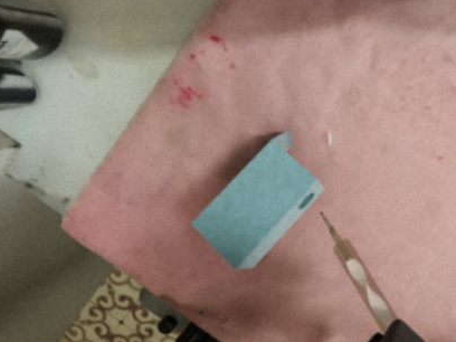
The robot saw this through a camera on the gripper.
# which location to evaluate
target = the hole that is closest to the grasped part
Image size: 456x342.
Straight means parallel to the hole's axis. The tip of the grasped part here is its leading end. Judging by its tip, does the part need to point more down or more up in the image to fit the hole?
down

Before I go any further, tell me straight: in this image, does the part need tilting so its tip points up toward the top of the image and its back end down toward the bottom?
No

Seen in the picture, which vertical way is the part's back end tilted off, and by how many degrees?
Down, 15°

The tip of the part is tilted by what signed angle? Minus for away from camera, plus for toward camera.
-11°

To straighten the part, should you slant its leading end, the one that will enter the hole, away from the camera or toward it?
toward

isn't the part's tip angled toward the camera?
no
